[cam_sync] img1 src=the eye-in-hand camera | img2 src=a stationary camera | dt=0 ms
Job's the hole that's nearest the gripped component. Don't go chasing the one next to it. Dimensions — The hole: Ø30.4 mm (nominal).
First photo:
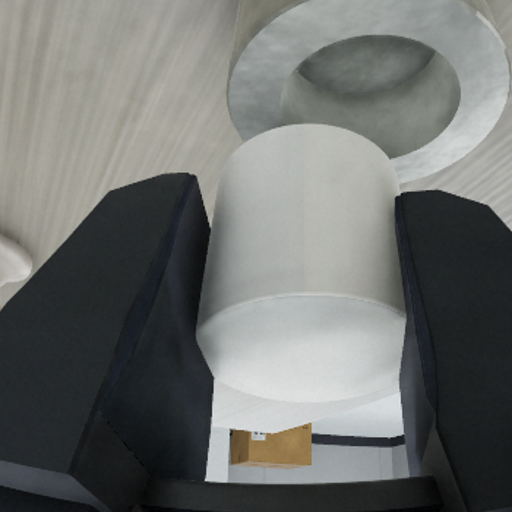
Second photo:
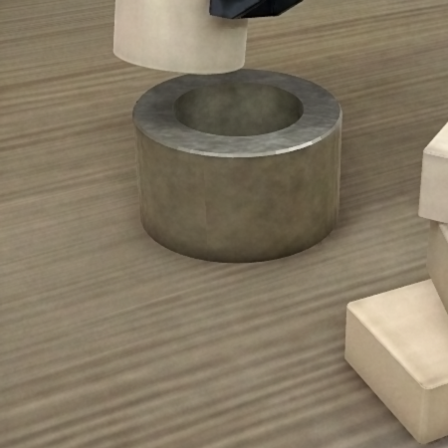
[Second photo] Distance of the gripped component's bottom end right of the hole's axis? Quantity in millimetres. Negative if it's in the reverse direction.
-13.0
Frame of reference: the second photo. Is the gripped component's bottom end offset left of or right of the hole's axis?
Left
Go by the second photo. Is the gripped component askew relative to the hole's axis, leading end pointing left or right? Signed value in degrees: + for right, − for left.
-6
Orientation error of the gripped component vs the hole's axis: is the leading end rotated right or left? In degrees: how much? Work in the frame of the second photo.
Left, 6°
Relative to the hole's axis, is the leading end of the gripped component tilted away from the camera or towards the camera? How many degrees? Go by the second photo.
Towards, 9°
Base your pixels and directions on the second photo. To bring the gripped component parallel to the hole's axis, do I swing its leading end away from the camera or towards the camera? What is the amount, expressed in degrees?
Away, 9°
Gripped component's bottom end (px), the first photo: [308, 193]
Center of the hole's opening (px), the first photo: [371, 106]
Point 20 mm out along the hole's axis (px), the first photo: [383, 206]
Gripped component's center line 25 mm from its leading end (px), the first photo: [309, 327]
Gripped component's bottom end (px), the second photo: [179, 57]
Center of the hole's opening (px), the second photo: [238, 107]
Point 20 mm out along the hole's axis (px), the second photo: [236, 25]
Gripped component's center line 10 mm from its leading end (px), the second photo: [182, 13]
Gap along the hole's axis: 12.4 mm
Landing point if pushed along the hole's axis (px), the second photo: [182, 108]
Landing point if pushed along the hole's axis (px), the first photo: [307, 135]
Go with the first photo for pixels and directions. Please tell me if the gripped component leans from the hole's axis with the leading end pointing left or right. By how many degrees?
Left, 1°
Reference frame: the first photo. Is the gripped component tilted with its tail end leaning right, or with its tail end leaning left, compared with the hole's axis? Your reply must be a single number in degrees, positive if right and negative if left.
1
